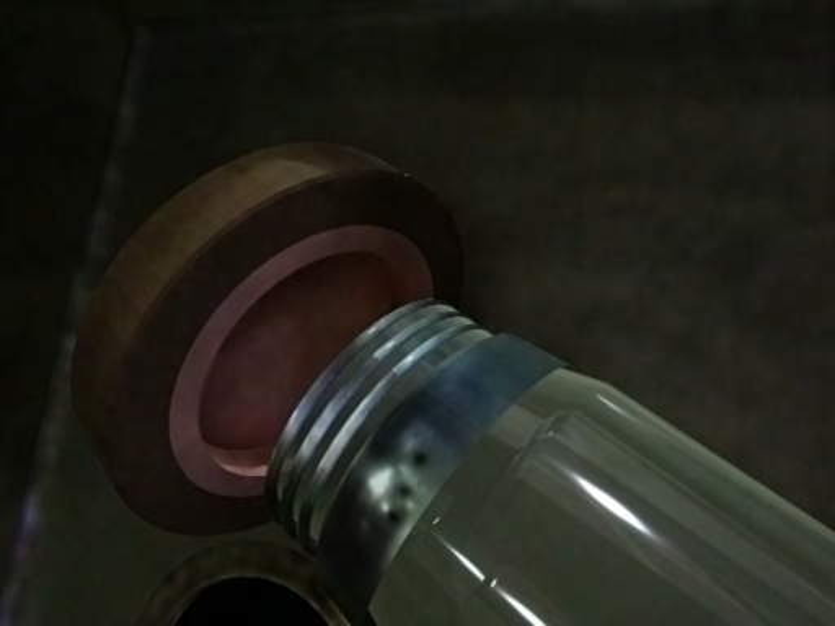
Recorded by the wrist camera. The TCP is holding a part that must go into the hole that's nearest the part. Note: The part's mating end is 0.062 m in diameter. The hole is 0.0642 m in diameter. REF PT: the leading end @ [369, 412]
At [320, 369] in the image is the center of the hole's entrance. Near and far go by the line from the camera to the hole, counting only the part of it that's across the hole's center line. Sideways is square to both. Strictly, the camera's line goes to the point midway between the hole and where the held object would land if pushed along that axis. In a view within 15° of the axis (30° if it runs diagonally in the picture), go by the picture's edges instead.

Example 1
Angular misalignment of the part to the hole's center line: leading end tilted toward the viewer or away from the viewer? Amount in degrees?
toward, 8 degrees

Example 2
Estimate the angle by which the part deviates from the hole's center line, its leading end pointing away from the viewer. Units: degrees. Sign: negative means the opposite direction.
-8

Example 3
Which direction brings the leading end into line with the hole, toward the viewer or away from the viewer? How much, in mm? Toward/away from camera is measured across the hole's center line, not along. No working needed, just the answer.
0.0 mm

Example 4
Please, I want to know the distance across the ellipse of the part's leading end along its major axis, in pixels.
278 px

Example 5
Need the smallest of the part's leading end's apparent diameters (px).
109 px

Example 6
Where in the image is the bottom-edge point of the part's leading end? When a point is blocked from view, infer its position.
[278, 522]

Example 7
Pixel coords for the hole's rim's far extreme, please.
[370, 414]

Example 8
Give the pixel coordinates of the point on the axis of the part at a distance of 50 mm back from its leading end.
[550, 562]

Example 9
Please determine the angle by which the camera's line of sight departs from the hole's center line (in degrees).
53 degrees

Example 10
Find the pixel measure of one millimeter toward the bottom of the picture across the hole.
4.1

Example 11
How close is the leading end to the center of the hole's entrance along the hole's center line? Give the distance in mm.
18.8 mm

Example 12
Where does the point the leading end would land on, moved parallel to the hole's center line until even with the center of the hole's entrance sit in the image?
[321, 368]

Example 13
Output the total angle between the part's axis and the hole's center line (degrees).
8 degrees
